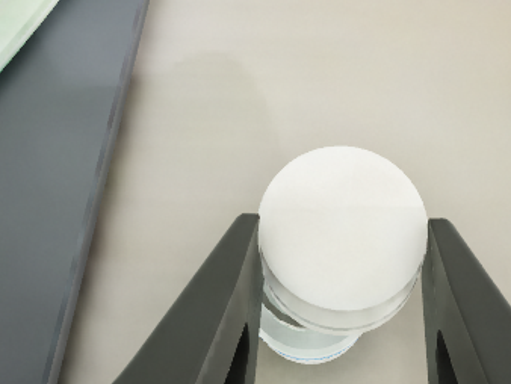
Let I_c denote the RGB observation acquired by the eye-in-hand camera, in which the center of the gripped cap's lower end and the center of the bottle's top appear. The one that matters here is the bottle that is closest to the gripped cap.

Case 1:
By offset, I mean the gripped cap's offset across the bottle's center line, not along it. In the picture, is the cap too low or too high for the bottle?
It's too high in the picture.
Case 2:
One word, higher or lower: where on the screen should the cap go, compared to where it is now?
lower
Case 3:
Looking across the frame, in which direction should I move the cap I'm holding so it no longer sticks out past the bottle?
To the left.
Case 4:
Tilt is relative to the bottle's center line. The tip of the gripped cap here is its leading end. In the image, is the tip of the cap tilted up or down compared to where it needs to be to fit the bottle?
down
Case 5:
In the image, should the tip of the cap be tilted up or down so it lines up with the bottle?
up
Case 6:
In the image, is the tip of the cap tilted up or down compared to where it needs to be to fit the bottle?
down
